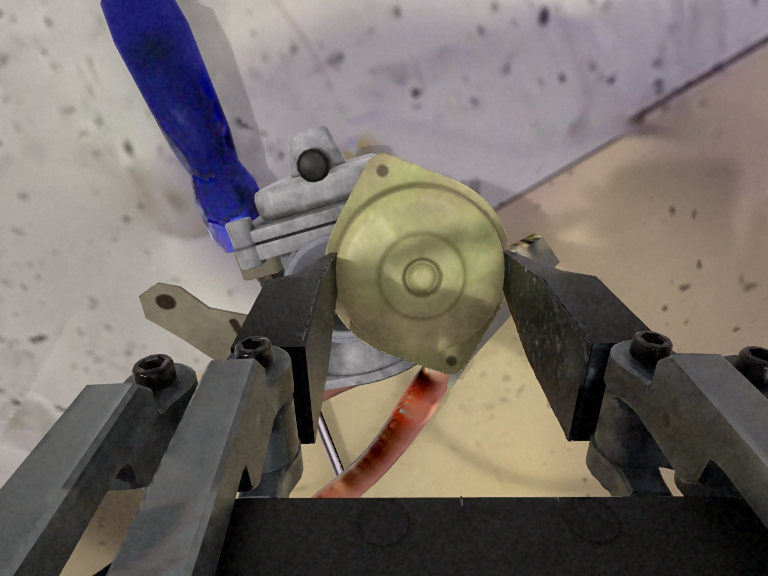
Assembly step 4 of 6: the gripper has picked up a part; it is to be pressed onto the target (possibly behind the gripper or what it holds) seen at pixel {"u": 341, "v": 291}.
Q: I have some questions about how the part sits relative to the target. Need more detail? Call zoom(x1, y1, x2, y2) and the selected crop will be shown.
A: zoom(260, 80, 650, 470)
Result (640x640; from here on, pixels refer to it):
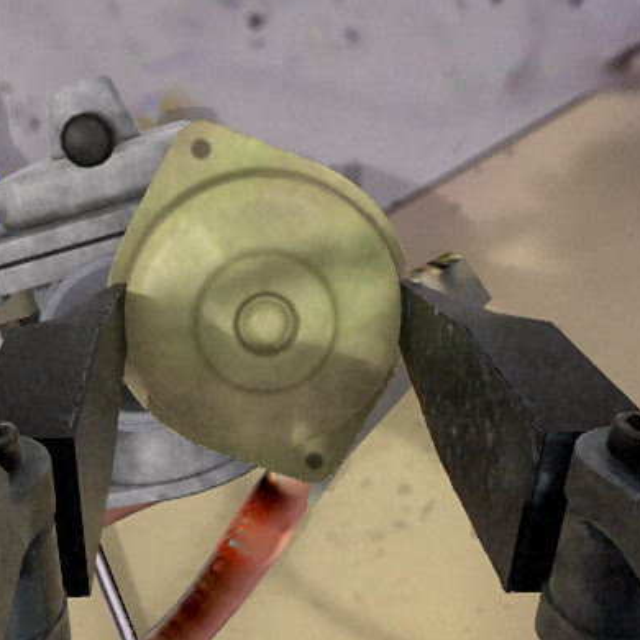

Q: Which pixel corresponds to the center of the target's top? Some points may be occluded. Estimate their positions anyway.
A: (134, 346)

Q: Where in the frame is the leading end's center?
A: (259, 311)

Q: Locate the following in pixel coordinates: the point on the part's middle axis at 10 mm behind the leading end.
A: (265, 322)

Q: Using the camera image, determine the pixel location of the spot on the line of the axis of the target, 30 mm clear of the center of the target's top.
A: (122, 413)

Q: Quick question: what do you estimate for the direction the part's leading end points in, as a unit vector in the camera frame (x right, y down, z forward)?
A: [-0.02, -0.22, 0.98]

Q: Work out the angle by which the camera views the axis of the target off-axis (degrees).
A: 19

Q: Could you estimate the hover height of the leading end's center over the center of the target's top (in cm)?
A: 0.59

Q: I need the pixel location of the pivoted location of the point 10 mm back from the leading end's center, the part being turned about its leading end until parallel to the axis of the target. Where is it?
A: (265, 328)

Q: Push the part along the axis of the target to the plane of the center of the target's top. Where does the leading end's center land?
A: (256, 301)

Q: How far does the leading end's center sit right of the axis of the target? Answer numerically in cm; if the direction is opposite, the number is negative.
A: 2.24

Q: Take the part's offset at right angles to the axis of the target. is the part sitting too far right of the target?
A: yes

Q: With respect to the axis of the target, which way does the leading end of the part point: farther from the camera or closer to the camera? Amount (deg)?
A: 6 degrees farther

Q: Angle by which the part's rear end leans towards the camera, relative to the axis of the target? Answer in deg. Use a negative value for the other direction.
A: 6

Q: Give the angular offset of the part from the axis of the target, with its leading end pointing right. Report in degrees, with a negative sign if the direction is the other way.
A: 0

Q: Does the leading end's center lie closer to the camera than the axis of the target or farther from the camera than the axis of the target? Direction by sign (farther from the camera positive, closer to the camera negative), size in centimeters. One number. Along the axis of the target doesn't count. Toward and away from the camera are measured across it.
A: -0.71

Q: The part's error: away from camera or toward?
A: Toward the camera.
